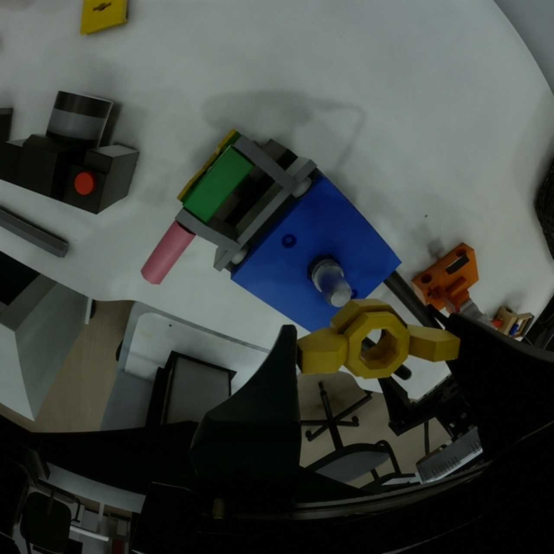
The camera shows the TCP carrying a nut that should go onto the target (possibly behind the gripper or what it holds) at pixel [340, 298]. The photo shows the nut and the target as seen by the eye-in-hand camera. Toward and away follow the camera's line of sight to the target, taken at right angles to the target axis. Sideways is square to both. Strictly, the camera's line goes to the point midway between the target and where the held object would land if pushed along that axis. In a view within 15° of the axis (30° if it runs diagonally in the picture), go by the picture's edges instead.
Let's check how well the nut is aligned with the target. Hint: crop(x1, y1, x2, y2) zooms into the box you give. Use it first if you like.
crop(290, 240, 470, 420)
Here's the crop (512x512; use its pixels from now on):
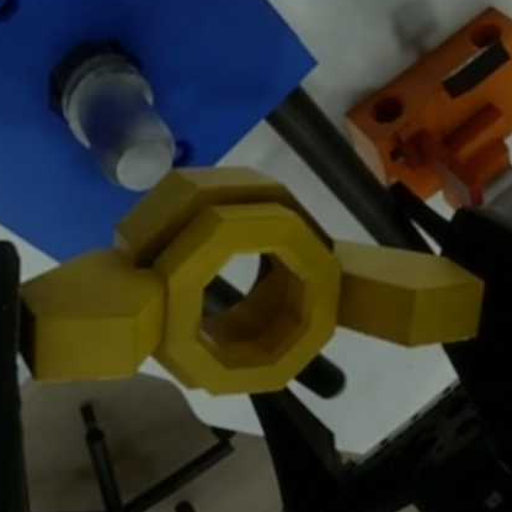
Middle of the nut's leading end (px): (204, 259)
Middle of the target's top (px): (145, 166)
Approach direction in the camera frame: [-0.14, -0.48, 0.87]
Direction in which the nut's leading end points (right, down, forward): [0.00, -0.08, 1.00]
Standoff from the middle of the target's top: 25.6 mm
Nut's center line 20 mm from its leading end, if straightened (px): (248, 337)
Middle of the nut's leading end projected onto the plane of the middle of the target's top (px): (157, 180)

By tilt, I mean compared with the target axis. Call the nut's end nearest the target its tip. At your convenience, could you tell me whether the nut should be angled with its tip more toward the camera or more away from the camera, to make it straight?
Toward

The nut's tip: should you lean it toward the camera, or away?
toward

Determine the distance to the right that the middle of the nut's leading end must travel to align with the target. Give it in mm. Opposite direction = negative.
-0.7

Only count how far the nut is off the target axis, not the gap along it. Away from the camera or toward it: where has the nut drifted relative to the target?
Away from it

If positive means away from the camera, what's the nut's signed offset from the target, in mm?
+5.0 mm
